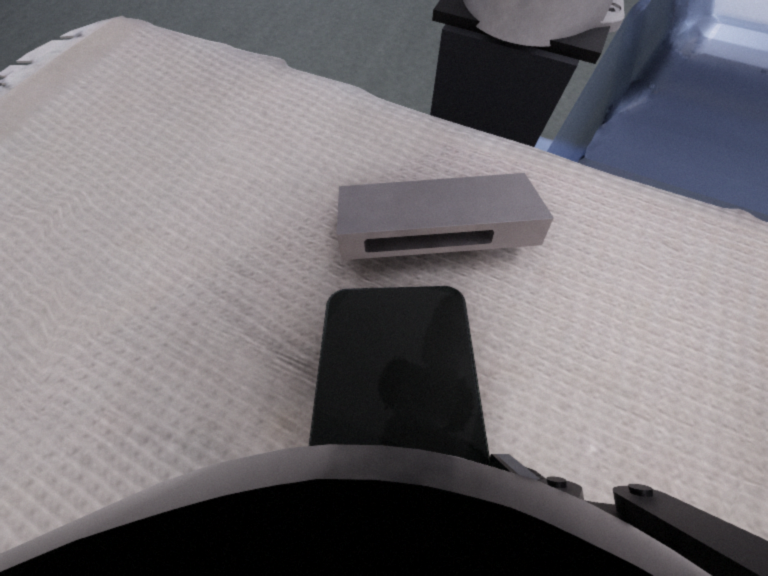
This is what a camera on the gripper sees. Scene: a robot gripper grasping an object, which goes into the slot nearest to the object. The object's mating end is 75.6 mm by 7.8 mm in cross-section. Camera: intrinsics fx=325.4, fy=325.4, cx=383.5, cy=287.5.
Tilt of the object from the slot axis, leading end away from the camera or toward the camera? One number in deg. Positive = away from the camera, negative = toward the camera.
-6
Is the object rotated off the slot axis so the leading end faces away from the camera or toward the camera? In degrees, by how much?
Toward, 6 deg
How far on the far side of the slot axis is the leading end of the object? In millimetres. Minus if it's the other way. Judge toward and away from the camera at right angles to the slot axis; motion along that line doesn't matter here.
+3.5
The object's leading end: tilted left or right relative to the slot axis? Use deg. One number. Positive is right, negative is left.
+5
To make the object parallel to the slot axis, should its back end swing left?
No
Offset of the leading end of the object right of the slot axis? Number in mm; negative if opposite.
-24.1
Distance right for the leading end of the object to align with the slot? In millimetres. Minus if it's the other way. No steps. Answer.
+24.1
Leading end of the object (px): [394, 289]
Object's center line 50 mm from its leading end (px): [396, 376]
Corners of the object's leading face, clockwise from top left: [336, 287], [453, 284], [452, 291], [339, 294]
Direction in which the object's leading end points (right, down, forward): [0.01, -0.84, 0.55]
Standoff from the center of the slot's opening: 30.5 mm
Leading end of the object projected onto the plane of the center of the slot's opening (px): [390, 252]
